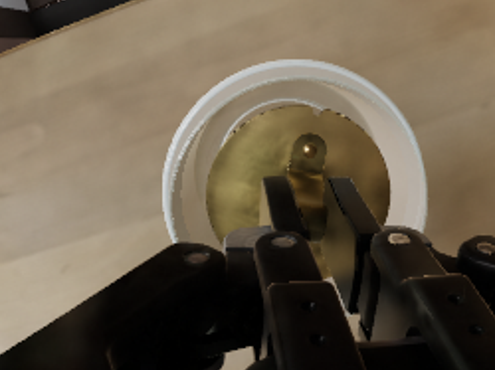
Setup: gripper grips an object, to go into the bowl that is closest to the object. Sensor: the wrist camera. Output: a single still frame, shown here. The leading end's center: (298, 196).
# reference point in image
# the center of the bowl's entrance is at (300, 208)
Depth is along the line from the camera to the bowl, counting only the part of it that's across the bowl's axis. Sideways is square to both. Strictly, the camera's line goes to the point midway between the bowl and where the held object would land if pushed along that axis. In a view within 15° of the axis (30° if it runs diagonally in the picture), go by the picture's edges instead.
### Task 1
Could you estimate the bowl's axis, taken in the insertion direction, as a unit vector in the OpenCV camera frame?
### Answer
[0.09, -0.15, 0.98]

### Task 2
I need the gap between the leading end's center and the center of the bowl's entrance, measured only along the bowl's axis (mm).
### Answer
1.3

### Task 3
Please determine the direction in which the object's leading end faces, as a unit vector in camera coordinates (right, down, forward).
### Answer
[0.11, -0.18, 0.98]

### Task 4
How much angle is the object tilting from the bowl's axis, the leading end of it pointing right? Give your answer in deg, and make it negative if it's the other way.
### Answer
+2

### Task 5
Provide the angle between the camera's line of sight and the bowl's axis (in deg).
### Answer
16

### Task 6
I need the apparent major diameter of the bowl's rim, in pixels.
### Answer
254

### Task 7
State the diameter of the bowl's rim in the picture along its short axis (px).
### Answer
242

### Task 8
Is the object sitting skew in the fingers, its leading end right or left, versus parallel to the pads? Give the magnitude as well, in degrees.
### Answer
6 degrees right

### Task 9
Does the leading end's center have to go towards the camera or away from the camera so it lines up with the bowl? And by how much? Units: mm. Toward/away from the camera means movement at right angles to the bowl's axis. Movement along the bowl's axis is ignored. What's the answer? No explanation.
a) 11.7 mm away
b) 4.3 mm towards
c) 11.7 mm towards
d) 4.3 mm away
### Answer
d

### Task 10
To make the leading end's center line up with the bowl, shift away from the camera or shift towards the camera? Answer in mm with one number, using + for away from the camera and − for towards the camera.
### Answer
+4.3

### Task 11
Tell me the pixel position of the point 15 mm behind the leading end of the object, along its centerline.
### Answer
(302, 210)
